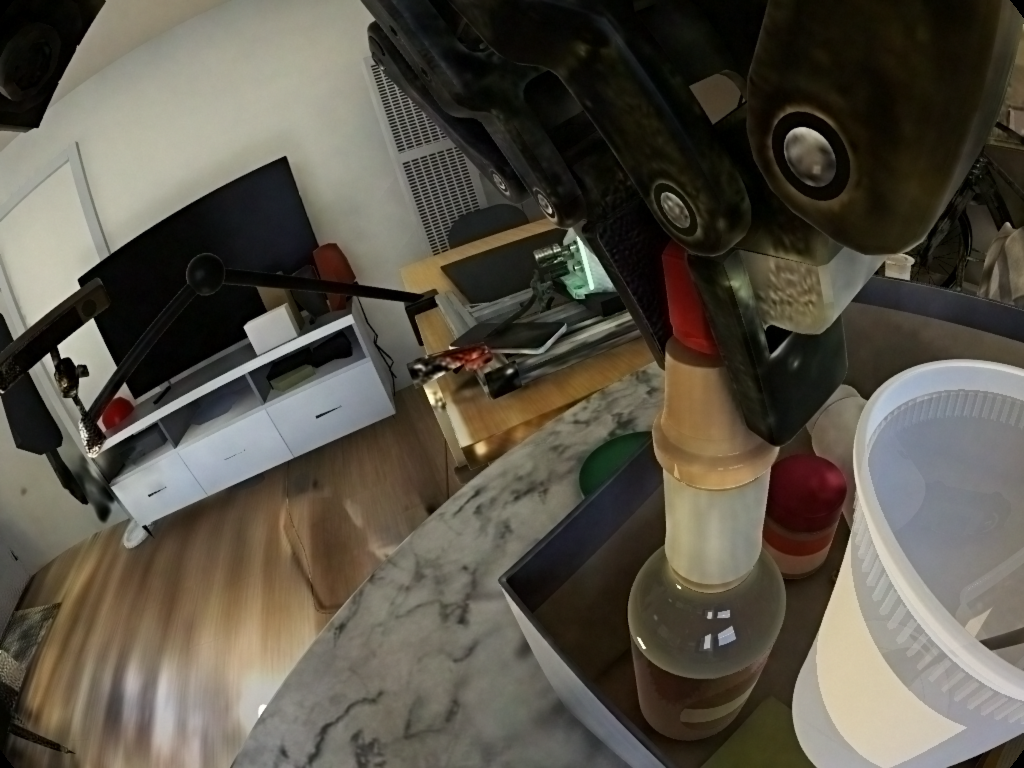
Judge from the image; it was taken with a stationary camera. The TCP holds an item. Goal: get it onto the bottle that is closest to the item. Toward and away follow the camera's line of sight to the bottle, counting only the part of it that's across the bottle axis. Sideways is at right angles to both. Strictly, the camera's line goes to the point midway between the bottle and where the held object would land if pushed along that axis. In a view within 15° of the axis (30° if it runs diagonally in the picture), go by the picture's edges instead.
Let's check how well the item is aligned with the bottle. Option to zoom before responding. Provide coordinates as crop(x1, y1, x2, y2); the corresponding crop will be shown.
crop(630, 180, 890, 440)
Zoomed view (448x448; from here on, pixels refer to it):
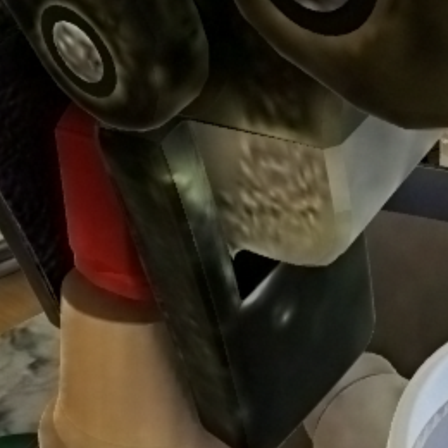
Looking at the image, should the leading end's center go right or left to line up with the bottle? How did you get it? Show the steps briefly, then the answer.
Leading end at [184, 249], bottle at [144, 279]
Gap along the axis ≈ 1.9 mm
Pushed straight on, it lands at [185, 265]
Its miss has a component of 41.5 px right
Scale that way ≈ 9.38 px/mm
Offset = 41.5 / 9.38 = 4.4 mm
So: Left
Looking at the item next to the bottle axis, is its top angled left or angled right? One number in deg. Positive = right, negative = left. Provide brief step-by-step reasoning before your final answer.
Leading end at [184, 249]
10 mm back along its center line: [179, 156]
If it were straight, that would be at [177, 156]
The difference has a component of 1.8 px right
At about 9.83 px/mm, that's 1.8 / 9.83 = 0.2 mm
Its top leans asin(0.2 / 10) = 1° that way, so its leading end points left
So: +1
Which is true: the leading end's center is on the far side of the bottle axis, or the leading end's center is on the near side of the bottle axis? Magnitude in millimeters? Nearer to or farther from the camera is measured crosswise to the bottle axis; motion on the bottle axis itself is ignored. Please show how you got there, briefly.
Leading end at [184, 249], bottle at [144, 279]
Gap along the axis ≈ 1.9 mm
Pushed straight on, it lands at [185, 265]
Its miss has a component of 12.1 px to the far side
Scale that way ≈ 4.36 px/mm
Offset = 12.1 / 4.36 = 2.8 mm
So: Far side, 2.8 mm
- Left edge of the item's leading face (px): [72, 253]
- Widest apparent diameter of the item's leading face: 220 px
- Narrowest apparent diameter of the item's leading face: 98 px
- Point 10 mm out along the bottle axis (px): [136, 187]
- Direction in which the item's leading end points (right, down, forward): [0.25, 0.85, 0.46]
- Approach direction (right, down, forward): [0.27, 0.84, 0.46]
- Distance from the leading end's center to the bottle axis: 5.2 mm
